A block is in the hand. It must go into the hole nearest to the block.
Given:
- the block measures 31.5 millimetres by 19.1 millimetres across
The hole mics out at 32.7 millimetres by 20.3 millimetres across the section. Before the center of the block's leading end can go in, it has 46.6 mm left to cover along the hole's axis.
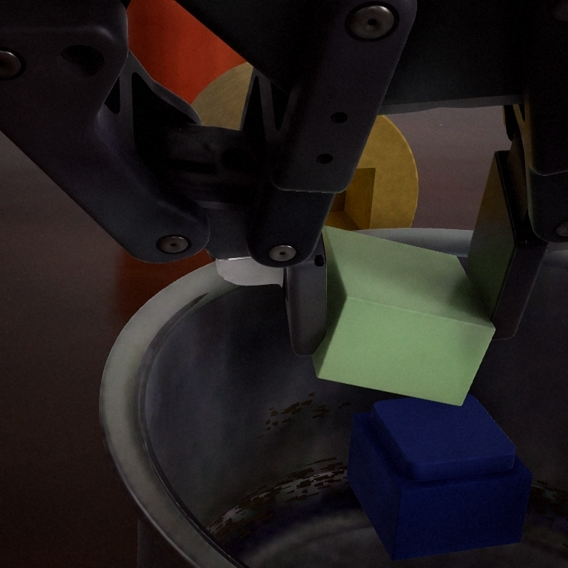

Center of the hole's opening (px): (313, 207)
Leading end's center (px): (376, 277)
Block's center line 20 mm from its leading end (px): (394, 323)
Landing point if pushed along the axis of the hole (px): (310, 198)

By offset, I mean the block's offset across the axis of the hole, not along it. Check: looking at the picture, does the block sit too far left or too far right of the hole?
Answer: Too far left

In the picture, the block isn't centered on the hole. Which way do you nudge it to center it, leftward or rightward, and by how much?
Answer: Rightward, 0.8 mm

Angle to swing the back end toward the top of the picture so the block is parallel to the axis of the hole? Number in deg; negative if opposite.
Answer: 1

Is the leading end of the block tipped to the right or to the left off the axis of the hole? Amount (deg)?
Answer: 11° right

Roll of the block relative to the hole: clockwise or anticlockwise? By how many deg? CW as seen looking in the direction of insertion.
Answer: 13° clockwise

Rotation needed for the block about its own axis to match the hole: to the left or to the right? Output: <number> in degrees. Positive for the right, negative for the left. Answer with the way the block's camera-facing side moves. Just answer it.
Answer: -13

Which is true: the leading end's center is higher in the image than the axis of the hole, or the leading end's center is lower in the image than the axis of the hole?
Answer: Higher

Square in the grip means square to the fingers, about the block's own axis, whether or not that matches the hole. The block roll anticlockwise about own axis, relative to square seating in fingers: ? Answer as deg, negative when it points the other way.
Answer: -20
